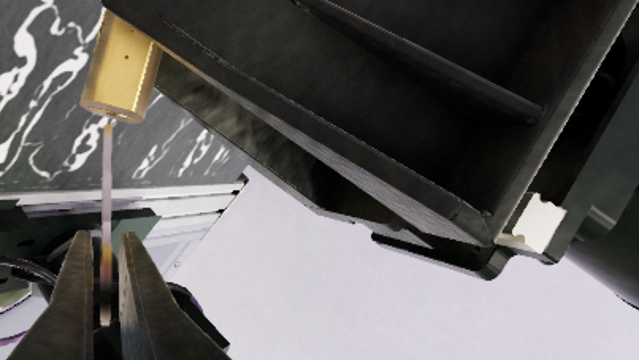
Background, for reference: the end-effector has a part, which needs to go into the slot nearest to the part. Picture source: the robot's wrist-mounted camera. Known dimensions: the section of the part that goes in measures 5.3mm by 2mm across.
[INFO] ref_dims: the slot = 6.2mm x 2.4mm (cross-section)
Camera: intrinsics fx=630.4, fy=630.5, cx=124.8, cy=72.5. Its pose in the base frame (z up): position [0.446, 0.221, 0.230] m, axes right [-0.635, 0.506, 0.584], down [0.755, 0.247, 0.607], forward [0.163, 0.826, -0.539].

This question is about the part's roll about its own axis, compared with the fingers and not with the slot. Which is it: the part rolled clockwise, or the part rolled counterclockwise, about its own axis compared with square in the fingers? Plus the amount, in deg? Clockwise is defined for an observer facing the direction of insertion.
Unclear from this view: somewhere between 24 deg clockwise and 7 deg counterclockwise. A closer look or another angle would help.
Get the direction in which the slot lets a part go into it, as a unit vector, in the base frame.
[-0.87, 0.00, -0.49]
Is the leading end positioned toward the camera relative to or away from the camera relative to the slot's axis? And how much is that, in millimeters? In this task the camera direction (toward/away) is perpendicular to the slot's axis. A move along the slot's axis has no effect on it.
Hard to tell from this view: somewhere between 20.0 mm toward and 9.0 mm away. A closer look or another angle would help.
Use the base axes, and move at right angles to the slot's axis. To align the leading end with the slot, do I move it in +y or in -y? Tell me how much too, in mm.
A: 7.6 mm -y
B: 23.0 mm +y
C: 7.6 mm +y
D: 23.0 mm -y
C
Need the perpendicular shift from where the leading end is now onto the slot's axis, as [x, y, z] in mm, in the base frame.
[2.4, 7.6, -4.4]
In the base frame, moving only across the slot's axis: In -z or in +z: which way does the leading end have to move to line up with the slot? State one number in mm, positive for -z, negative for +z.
4.4
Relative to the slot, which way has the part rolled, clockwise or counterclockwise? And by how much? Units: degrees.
Unclear from this view: probably between 20 deg clockwise and 11 deg counterclockwise. I'd look again from closer, or from another side.
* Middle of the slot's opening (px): (111, 114)
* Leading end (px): (107, 124)
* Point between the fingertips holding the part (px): (104, 223)
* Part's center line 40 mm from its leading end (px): (105, 315)
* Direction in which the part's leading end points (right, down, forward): [0.01, -0.99, 0.17]
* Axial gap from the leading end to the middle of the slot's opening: 2.9 mm
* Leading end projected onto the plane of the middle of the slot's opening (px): (111, 112)
